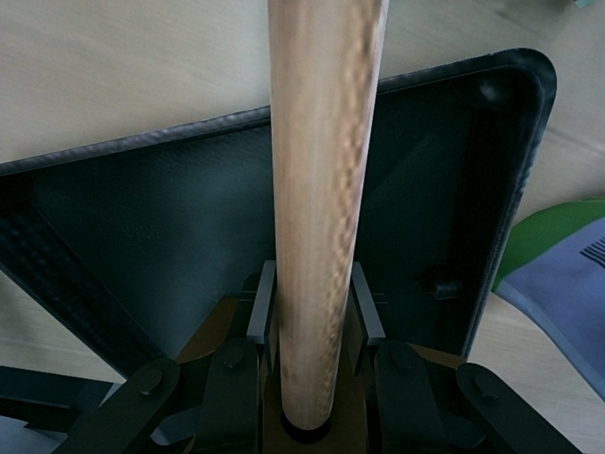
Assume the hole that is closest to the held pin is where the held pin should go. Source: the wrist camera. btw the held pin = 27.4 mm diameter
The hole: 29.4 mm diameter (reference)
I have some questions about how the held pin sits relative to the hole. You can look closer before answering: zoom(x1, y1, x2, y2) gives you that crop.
zoom(190, 234, 410, 454)
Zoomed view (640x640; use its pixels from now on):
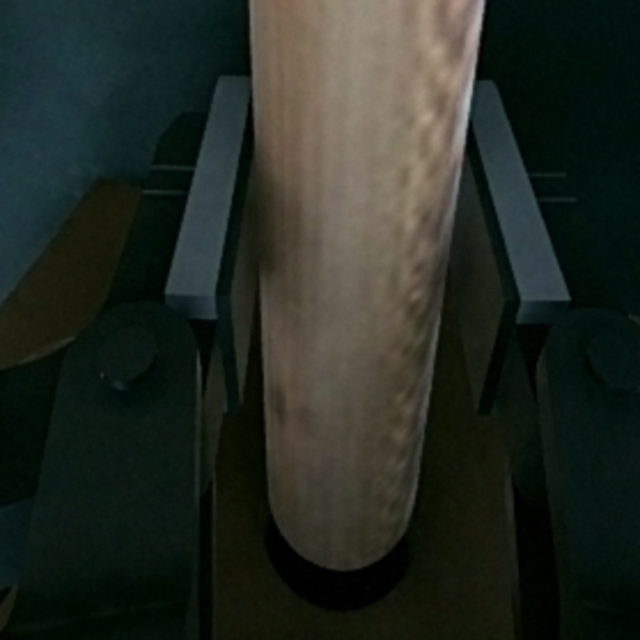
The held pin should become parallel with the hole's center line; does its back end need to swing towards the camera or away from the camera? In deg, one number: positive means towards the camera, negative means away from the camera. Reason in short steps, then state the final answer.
If it were straight, the held pin would be seen about 22° from end-on
It's seen about 27° from end-on
Its back end leans 27 - 22 = 5° away from the camera, so its leading end points towards the camera
Answer: +5
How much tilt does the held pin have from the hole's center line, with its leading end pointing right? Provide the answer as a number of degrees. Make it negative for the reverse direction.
+1
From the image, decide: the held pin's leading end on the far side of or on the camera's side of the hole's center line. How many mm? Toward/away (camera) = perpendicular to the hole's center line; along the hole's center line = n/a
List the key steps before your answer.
Leading end at (341, 483), hole at (339, 505)
Gap along the axis ≈ 1.5 mm
Pushed straight in, it lands at (340, 487)
Its miss has a component of 18.3 px away from the camera
Scale that way ≈ 6.27 px/mm
Offset = 18.3 / 6.27 = 2.9 mm
Answer: 2.9 mm to the far side
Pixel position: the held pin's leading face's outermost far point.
(348, 409)
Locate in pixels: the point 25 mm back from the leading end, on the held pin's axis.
(345, 401)
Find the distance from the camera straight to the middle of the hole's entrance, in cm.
15.7 cm
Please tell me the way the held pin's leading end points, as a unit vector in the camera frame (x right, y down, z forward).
[-0.02, 0.90, 0.44]
